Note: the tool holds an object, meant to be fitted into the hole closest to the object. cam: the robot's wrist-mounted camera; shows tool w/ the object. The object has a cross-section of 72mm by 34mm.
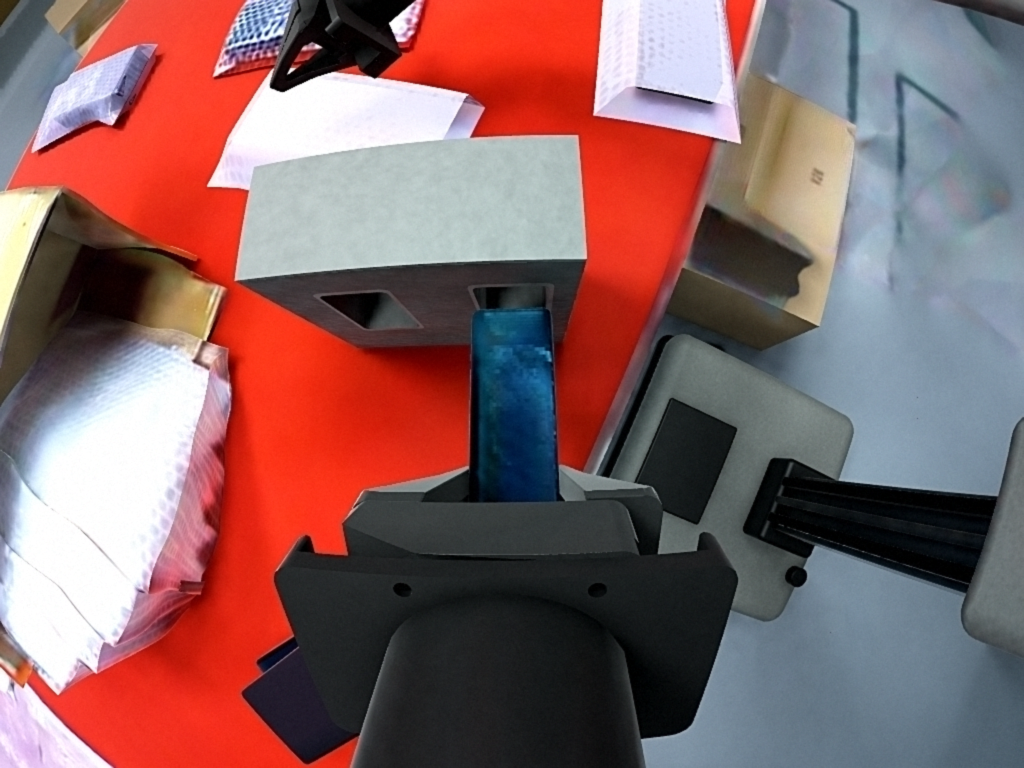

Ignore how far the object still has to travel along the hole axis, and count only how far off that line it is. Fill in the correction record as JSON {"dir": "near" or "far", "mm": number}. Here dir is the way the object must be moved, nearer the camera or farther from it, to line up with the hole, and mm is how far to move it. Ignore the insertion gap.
{"dir": "far", "mm": 12.6}
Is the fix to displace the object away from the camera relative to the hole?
Yes
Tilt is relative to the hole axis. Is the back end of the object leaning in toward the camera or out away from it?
toward
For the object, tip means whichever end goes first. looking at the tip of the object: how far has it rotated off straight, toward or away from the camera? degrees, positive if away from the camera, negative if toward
+15°
